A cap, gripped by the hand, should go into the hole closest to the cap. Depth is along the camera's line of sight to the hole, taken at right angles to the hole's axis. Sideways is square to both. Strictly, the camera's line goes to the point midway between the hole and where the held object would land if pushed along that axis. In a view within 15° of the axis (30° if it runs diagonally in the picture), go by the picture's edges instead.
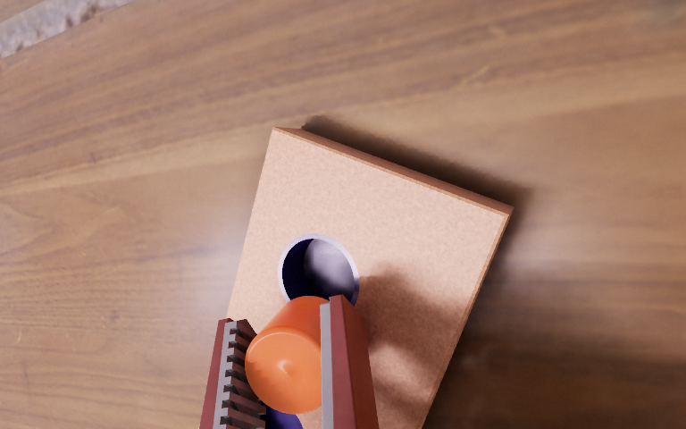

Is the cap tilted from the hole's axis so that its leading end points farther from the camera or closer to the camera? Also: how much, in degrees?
farther, 9 degrees

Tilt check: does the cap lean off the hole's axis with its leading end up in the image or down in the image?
up

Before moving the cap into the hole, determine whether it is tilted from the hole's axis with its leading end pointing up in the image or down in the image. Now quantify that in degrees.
up, 9 degrees

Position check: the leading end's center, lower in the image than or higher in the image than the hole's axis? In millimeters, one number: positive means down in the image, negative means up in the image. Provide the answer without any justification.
15

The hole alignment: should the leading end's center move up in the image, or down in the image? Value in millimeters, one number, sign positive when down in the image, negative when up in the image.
-15
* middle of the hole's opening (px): (316, 279)
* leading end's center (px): (312, 334)
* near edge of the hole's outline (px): (346, 258)
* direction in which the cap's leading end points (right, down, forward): [0.22, -0.17, 0.96]
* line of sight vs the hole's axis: 33 degrees
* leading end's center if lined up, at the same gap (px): (309, 283)
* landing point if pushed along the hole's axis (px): (320, 329)
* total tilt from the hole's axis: 13 degrees
